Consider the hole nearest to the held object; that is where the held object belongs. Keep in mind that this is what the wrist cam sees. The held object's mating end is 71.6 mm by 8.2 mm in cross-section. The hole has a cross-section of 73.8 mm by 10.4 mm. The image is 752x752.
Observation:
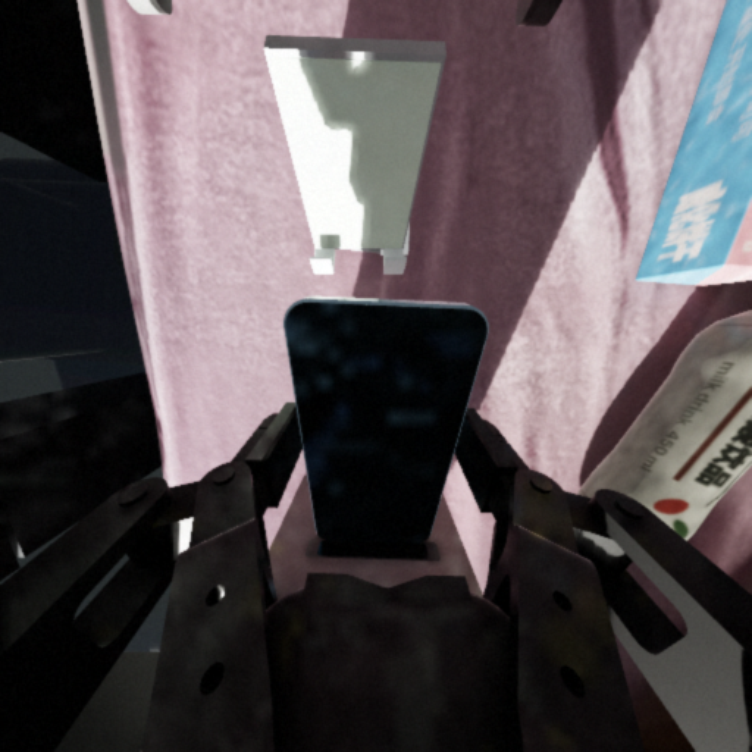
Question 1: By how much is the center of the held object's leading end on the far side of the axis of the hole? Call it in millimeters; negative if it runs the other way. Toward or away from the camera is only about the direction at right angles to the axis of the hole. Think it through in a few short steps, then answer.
Leading end at [373, 536], hole at [373, 549]
Gap along the axis ≈ 13.9 mm
Pushed straight in, it lands at [372, 552]
Its miss has a component of 3.4 px closer to the camera
Scale that way ≈ 1.51 px/mm
Offset = 3.4 / 1.51 = 2.3 mm
Answer: -2.3
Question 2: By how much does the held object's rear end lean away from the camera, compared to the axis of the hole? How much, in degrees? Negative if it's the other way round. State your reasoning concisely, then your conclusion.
If it were straight, the held object would be seen about 40° from end-on
It's seen about 26° from end-on
Its rear end leans 40 - 26 = 14° closer to the camera, so its leading end points farther from the camera
Answer: -14
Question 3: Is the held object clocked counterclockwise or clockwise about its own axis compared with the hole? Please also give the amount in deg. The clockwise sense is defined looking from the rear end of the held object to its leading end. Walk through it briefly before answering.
Across its leading end, its midline runs from [326, 535] to [420, 537]
Matched to the hole, that would run from [326, 534] to [420, 537]
So it's rolled about 0°
Answer: 0 degrees
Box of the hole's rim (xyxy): [316, 540, 429, 559]
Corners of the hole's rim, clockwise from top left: [320, 540], [425, 543], [429, 559], [316, 555]
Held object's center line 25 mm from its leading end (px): [374, 513]
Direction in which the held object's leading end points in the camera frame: [-0.04, 0.89, 0.46]
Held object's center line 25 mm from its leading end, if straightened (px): [374, 504]
